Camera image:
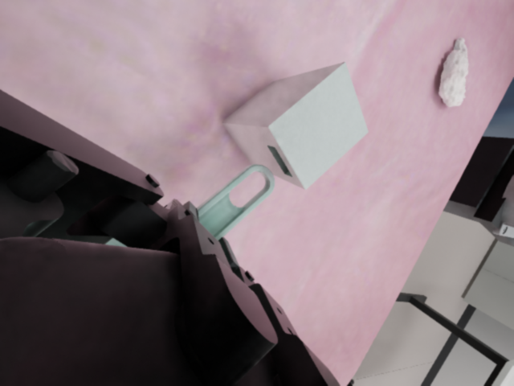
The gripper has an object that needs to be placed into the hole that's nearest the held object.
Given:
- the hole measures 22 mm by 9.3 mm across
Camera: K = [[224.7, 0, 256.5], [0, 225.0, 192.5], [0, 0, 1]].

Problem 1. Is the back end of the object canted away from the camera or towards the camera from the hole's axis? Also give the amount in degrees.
Away, 1 degree
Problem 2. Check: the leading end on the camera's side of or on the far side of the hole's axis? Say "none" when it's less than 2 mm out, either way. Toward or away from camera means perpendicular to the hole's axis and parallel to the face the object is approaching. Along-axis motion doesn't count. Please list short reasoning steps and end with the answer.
Leading end at (269, 171), hole at (280, 161)
Gap along the axis ≈ 6.8 mm
Pushed straight in, it lands at (277, 163)
Its miss has a component of 3.5 px away from the camera
Scale that way ≈ 0.51 px/mm
Offset = 3.5 / 0.51 = 6.9 mm
Final answer: Far side
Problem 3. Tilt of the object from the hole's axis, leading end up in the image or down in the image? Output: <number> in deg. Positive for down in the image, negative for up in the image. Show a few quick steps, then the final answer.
Leading end at (269, 171)
30 mm back along its center line: (230, 204)
If it were straight, that would be at (231, 204)
The difference has a component of 0.4 px up in the image
At about 1.73 px/mm, that's 0.4 / 1.73 = 0.2 mm
Its back end leans asin(0.2 / 30) = 0° that way
Final answer: 0
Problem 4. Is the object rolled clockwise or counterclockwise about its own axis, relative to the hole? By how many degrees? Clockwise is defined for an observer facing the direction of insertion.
Counterclockwise, 12 degrees
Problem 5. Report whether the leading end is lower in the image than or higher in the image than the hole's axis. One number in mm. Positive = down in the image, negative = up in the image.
0.1
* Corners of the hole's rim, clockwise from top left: (266, 145), (274, 147), (293, 177), (284, 173)
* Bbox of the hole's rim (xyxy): [266, 145, 293, 177]
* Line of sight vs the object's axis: 77 degrees
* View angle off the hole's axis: 72 degrees
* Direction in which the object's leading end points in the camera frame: [0.75, -0.65, 0.12]
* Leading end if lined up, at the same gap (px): (271, 169)
